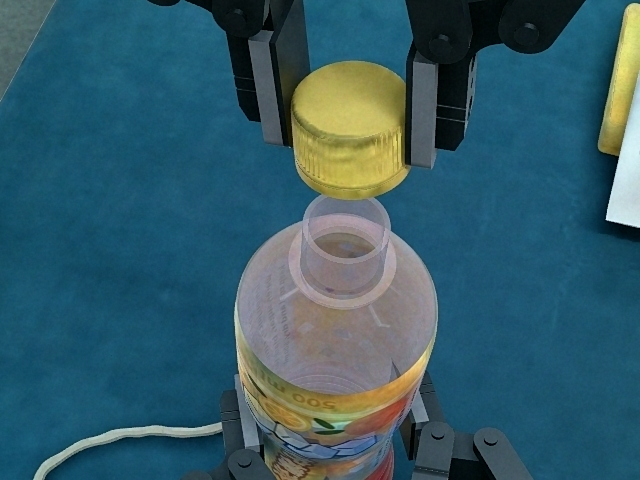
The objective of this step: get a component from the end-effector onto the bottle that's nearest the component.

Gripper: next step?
Swing the component's tail end 8 degrees right and 8 degrees towards the camera, pivoting on its bottom. Then slide it straight on.
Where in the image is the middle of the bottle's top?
(346, 225)
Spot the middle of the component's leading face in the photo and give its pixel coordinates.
(353, 156)
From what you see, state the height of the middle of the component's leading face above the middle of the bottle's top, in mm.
33.7 mm
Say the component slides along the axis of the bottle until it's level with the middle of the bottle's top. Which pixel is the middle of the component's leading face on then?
(344, 224)
